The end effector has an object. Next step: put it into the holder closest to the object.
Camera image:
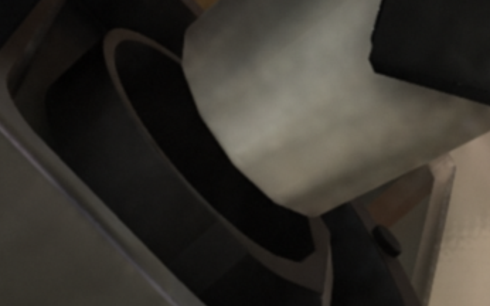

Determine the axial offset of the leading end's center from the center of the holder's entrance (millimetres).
7.6 mm

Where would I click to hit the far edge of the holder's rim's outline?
(244, 125)

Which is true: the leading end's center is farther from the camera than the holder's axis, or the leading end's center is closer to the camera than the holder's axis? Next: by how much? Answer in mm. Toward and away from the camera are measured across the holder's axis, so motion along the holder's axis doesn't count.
Farther, 3.2 mm

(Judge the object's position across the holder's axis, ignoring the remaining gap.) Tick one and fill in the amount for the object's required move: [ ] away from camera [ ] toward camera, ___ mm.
Toward camera, 3.2 mm

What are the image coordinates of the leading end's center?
(256, 121)

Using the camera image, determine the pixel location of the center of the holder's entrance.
(214, 151)

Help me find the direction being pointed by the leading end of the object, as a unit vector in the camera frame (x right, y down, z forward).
[-0.74, 0.52, 0.42]

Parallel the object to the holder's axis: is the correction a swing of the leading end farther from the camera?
No

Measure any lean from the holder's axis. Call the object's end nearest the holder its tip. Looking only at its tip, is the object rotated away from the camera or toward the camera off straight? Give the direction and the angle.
Away from the camera, 7°

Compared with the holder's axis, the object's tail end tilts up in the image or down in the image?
Down

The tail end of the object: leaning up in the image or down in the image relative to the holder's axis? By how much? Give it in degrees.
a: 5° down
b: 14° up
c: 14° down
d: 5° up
a

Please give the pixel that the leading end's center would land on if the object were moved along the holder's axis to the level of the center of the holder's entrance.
(222, 151)

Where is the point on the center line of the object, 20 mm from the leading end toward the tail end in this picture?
(353, 53)
